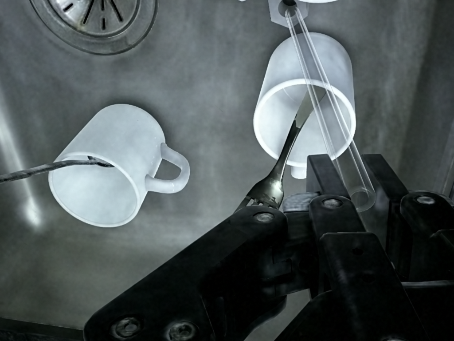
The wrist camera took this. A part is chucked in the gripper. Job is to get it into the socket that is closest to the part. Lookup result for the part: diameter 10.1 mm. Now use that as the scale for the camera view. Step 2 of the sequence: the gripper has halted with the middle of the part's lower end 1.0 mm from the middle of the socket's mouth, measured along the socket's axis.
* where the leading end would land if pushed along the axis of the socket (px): (292, 13)
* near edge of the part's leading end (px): (294, 6)
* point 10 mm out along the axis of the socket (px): (286, 12)
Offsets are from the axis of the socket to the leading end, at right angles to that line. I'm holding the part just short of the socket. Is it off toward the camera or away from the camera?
It's off away from the camera.
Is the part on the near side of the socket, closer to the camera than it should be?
No
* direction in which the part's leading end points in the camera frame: [0.02, -0.55, 0.84]
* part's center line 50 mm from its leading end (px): (301, 37)
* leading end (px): (292, 14)
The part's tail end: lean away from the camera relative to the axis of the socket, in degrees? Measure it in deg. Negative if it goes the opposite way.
-5
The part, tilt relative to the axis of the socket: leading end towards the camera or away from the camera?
away
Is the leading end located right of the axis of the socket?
yes
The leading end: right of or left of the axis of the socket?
right
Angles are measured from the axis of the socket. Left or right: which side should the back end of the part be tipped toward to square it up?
Left
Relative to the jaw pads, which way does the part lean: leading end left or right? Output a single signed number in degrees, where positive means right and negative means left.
0
